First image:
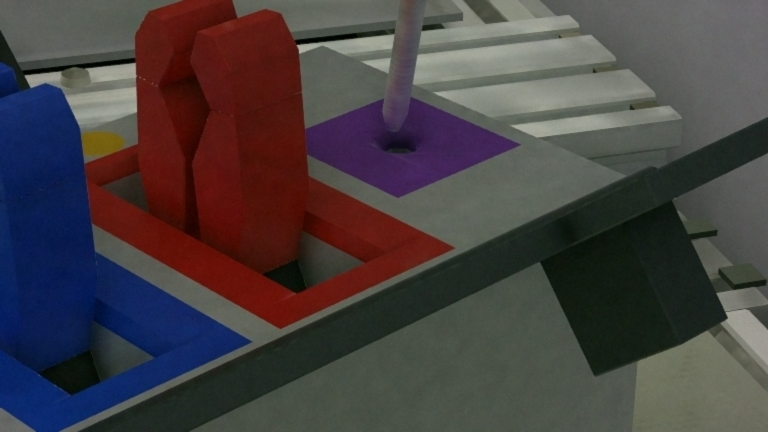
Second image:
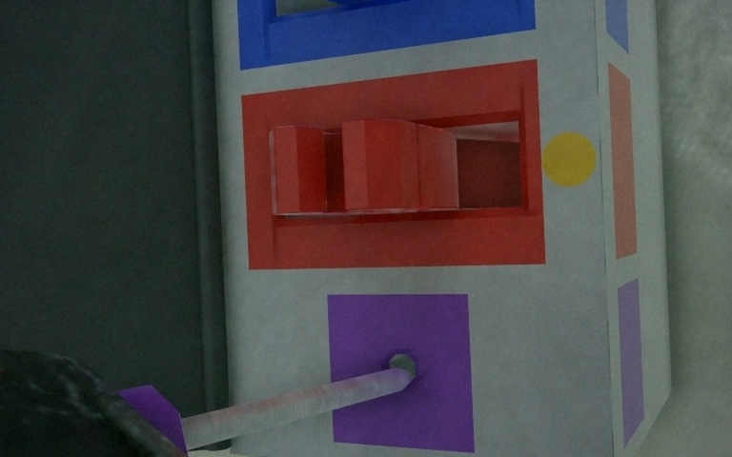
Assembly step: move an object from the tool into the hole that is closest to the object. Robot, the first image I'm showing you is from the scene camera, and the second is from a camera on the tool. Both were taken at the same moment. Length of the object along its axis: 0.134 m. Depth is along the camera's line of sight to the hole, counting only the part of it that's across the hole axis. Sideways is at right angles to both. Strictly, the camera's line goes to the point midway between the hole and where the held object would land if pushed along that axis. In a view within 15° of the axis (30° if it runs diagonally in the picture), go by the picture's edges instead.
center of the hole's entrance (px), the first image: (399, 142)
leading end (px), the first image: (392, 129)
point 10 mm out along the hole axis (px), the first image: (400, 95)
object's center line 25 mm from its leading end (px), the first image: (409, 21)
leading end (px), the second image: (407, 376)
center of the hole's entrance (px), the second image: (398, 371)
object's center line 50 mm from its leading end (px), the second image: (245, 418)
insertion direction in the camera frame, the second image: [0.43, -0.02, 0.90]
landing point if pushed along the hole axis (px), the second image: (410, 375)
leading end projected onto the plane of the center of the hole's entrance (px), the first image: (392, 136)
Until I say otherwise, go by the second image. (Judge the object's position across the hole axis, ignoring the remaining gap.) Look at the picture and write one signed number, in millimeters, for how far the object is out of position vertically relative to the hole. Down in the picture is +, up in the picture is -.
+2 mm
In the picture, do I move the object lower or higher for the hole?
Move it higher in the picture.
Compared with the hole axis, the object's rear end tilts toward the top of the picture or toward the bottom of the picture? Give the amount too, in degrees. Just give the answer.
up, 6°
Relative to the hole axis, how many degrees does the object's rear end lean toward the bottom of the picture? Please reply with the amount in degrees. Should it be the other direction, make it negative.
-6
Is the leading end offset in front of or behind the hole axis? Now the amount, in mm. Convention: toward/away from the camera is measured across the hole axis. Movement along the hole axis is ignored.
in front, 2 mm
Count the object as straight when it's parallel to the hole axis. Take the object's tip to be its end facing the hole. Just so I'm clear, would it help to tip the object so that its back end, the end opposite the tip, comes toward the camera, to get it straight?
Yes
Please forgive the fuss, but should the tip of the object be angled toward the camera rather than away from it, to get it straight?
No
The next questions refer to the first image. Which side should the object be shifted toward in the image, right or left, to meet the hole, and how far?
Right, 1 mm
